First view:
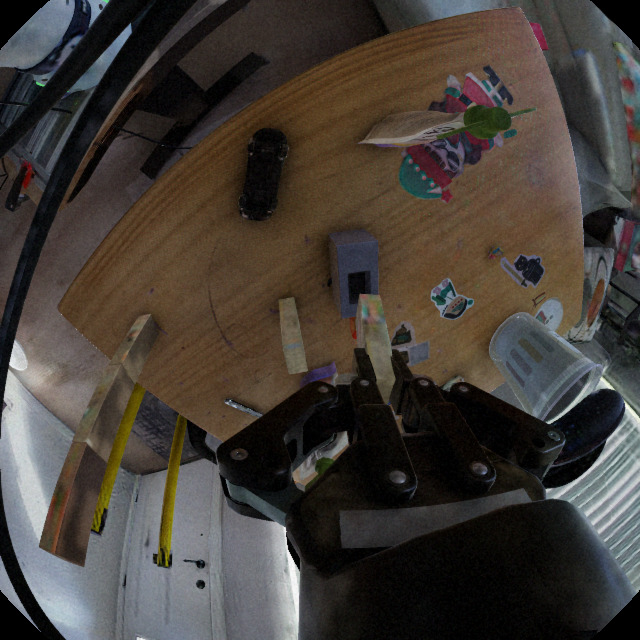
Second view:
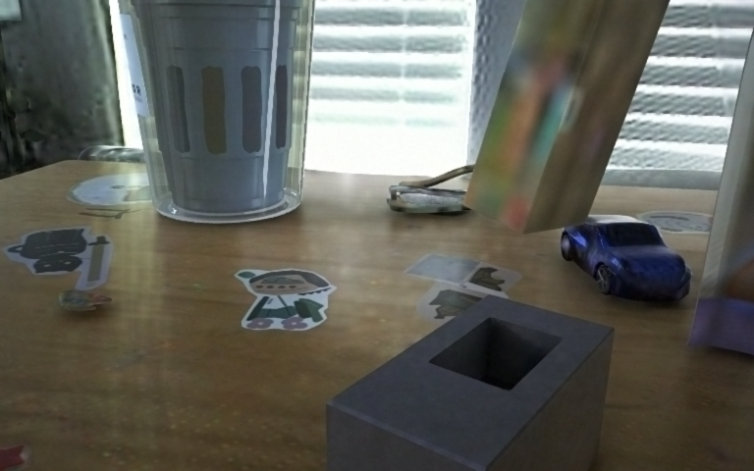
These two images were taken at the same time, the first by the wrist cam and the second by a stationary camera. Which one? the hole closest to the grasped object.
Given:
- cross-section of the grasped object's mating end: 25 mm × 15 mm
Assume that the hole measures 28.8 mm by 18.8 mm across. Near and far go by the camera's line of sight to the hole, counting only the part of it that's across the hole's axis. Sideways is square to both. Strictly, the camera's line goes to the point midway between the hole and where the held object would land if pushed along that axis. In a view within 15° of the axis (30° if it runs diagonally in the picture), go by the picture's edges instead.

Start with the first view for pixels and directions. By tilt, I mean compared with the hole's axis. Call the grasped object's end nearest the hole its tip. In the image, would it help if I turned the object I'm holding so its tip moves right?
No

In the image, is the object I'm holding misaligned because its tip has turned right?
Yes

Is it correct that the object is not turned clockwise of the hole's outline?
No

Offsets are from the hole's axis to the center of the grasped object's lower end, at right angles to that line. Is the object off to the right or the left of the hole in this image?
The left

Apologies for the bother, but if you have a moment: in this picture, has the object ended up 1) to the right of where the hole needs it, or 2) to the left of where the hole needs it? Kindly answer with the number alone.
2
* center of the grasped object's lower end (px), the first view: (367, 308)
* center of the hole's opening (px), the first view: (359, 287)
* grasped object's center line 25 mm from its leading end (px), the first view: (370, 331)
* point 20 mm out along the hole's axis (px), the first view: (367, 299)
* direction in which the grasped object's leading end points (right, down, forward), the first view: [0.03, -0.64, 0.77]
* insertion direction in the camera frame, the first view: [-0.16, -0.53, 0.83]
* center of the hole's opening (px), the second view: (498, 349)
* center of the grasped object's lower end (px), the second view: (525, 215)
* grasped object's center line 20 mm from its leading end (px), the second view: (557, 119)
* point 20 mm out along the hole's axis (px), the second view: (505, 263)
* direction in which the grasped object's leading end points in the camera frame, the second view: [-0.24, 0.91, 0.33]
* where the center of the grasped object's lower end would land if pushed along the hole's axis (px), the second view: (513, 352)
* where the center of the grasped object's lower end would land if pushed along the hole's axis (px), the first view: (356, 289)
